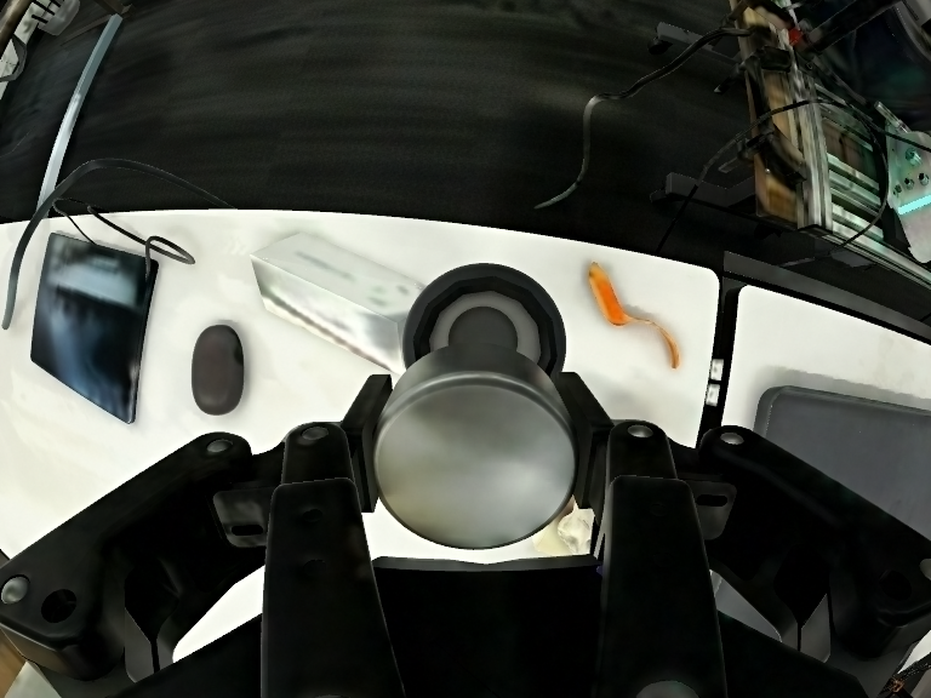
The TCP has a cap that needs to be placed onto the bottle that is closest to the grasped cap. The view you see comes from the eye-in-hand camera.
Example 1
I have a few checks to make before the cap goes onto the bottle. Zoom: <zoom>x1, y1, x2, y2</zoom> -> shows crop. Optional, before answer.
<zoom>270, 80, 770, 580</zoom>
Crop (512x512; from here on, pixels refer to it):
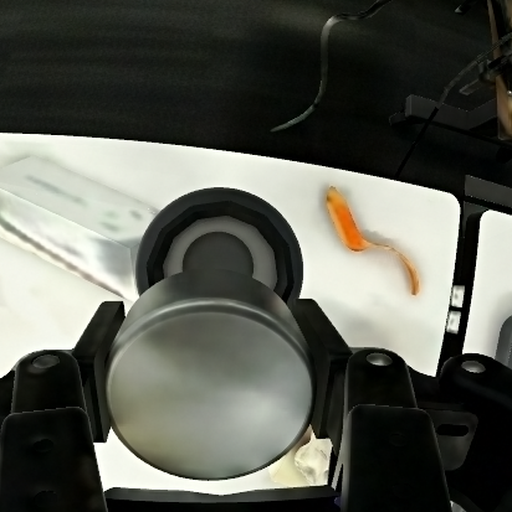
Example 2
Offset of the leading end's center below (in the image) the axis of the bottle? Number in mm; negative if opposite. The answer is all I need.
22
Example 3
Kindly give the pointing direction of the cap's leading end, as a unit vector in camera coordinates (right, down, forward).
[0.03, -0.27, 0.96]
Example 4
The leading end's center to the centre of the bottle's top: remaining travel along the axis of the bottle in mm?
Can't tell exactly from nearly end-on: roughly 1 to 15 mm. A side view would help.
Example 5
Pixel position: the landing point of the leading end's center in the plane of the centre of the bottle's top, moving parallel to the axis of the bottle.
(210, 348)
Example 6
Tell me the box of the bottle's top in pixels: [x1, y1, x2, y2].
[146, 201, 294, 347]
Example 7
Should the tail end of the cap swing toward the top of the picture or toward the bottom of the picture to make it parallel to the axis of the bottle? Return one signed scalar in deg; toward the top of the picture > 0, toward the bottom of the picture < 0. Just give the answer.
14
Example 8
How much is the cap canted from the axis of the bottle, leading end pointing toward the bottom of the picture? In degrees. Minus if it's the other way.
-14
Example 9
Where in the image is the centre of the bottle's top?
(220, 274)
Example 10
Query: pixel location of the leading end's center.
(209, 356)
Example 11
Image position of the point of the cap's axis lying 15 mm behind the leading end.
(209, 384)
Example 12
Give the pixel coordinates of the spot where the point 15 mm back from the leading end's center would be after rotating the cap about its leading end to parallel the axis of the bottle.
(208, 370)
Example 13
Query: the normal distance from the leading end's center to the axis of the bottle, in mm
22
